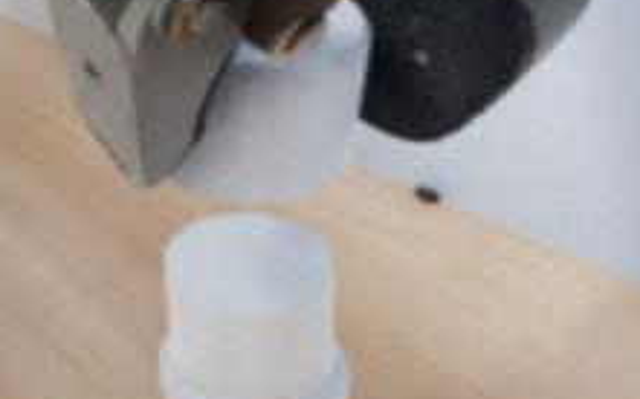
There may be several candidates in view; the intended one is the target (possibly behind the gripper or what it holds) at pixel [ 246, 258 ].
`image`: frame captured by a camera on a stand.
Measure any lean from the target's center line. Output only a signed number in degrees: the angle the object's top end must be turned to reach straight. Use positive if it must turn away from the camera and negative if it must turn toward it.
8
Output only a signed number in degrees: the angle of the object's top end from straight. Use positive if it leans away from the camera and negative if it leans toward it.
-8
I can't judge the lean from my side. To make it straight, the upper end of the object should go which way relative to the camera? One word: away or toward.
away
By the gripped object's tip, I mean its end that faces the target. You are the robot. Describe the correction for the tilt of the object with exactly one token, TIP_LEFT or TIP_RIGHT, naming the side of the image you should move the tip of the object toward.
TIP_RIGHT
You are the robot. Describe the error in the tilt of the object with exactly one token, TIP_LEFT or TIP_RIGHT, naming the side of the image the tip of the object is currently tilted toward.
TIP_LEFT
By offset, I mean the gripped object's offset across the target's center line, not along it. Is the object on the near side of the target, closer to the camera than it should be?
Yes
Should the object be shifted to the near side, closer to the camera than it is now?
No
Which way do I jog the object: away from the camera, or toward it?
away
